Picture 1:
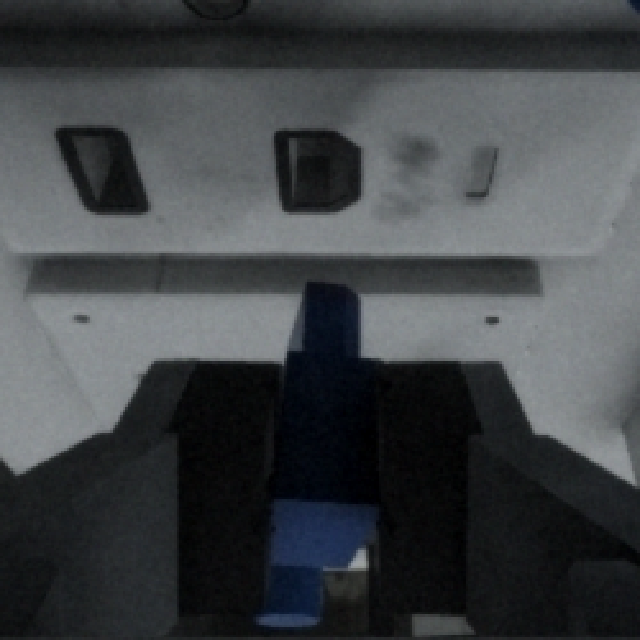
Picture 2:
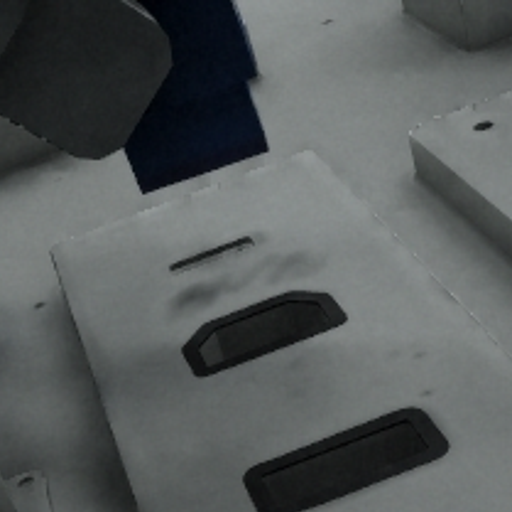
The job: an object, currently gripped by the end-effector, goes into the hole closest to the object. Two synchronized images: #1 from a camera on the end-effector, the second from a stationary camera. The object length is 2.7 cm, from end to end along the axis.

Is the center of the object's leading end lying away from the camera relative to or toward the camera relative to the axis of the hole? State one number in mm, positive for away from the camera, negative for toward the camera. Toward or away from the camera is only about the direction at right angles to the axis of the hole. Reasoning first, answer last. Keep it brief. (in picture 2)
Picture 2: leading end at (204, 162), hole at (259, 328)
Picture 1: leading end at (324, 318), hole at (319, 174)
Let g be the gap along the axis, d the offset away from picture 2's camera, and s the offset to the right in picture 2
s ≈ -0.6 mm
In picture 2 it looks 23.5 mm out along the axis: 0.87 g + 0.5 d = 23.5
In picture 1 it looks 1.7 mm across the axis (right is positive): 1.0 d - 0.07 s = 1.7
Solving: g = 26.1 mm, d = 1.7 mm
Answer: 1.7
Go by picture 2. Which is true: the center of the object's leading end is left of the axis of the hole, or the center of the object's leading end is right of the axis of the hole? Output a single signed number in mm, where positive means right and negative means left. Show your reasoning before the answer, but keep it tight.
Leading end at (204, 162), hole at (259, 328)
Gap along the axis ≈ 26.1 mm
Pushed straight in, it lands at (253, 324)
Its miss has a component of 4.2 px left
Scale that way ≈ 6.98 px/mm
Offset = 4.2 / 6.98 = 0.6 mm
Answer: -0.6
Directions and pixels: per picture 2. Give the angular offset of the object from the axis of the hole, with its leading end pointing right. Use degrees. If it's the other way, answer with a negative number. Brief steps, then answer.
Leading end at (204, 162)
20 mm back along its center line: (152, 23)
If it were straight, that would be at (161, 20)
The difference has a component of 9.1 px left
At about 7.91 px/mm, that's 9.1 / 7.91 = 1.2 mm
Its rear end leans asin(1.2 / 20) = 3° that way, so its leading end points right
Answer: 3
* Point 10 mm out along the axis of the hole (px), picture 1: (316, 224)
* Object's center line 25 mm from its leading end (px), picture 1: (316, 517)
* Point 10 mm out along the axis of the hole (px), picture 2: (241, 268)
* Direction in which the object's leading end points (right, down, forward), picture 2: [0.33, 0.80, 0.50]
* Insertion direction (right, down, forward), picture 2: [0.28, 0.82, 0.50]
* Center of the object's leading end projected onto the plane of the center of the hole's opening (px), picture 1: (329, 173)
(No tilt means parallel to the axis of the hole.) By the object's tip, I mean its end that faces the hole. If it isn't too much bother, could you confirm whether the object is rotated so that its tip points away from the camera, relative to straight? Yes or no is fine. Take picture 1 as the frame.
Yes
